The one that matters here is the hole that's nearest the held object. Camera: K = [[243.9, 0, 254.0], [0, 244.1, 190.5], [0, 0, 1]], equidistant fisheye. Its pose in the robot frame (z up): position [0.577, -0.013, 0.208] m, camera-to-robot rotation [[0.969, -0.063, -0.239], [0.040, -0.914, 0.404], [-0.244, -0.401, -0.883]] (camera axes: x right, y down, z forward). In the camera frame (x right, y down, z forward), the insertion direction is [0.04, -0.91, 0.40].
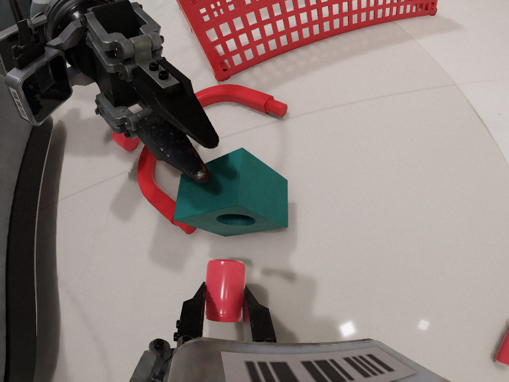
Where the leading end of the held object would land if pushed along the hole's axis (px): (229, 222)
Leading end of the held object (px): (226, 260)
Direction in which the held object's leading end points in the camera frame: [0.05, -0.93, 0.36]
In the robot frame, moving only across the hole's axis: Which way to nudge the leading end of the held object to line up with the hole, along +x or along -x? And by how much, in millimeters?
6.0 mm +x
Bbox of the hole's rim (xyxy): [215, 214, 256, 225]
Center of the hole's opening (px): (235, 220)
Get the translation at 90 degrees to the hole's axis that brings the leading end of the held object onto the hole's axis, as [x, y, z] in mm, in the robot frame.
[6.0, 0.0, 3.5]
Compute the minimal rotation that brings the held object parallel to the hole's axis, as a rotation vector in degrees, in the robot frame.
[-2, 0, 1]
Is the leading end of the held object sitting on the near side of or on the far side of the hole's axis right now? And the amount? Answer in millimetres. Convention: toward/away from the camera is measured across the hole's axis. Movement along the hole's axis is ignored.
Unclear from this view: somewhere between 3.0 mm to the near side and 8.0 mm to the far side. A closer look or another angle would help.
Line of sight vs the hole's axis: 73°
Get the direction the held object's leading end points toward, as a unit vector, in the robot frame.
[0.02, 1.00, 0.04]
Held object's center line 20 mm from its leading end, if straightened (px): (225, 288)
